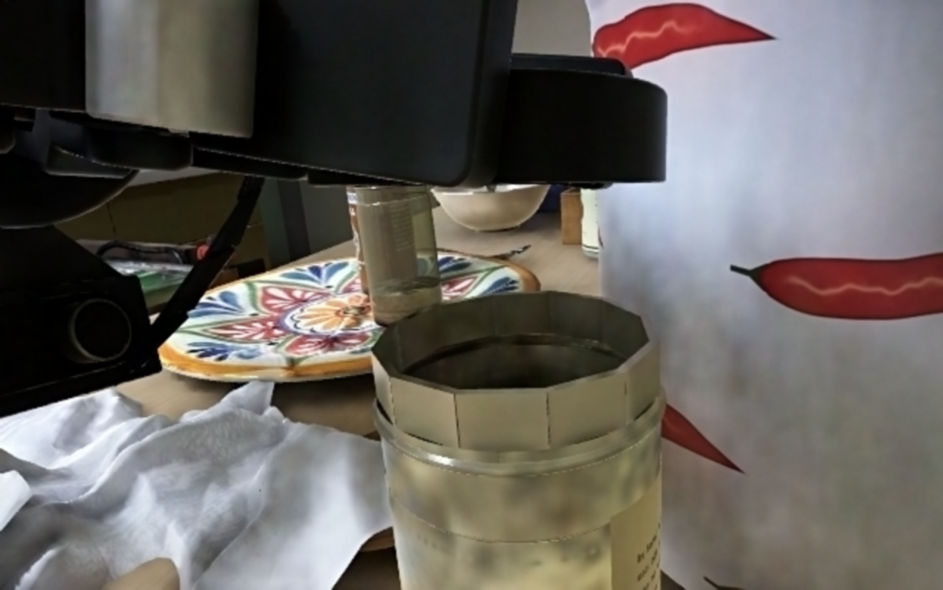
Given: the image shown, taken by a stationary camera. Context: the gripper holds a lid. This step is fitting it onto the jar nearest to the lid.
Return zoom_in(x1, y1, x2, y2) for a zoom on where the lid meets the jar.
zoom_in(210, 20, 780, 590)
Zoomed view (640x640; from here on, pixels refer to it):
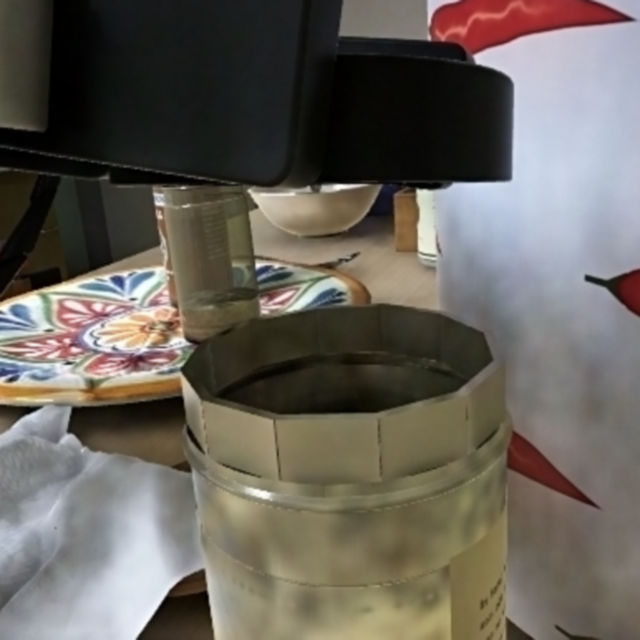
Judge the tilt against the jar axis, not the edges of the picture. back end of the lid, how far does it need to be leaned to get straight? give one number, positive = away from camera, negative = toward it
-7°
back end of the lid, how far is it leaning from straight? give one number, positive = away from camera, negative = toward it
+7°
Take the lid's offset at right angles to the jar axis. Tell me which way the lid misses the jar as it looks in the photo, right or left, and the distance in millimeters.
Left, 2.4 millimeters
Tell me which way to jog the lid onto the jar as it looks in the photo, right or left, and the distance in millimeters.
Right, 2.4 millimeters
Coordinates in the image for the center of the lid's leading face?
[309, 184]
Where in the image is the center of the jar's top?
[339, 349]
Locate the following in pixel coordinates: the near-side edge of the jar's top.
[346, 420]
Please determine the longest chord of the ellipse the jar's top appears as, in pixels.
320 px
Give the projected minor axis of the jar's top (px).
115 px
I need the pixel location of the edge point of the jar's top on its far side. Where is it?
[334, 304]
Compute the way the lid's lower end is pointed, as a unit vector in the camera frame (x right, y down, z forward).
[0.01, 0.99, 0.17]
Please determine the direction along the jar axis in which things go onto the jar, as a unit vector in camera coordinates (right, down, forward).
[0.08, 0.95, 0.29]
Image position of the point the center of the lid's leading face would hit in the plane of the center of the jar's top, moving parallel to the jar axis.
[321, 350]
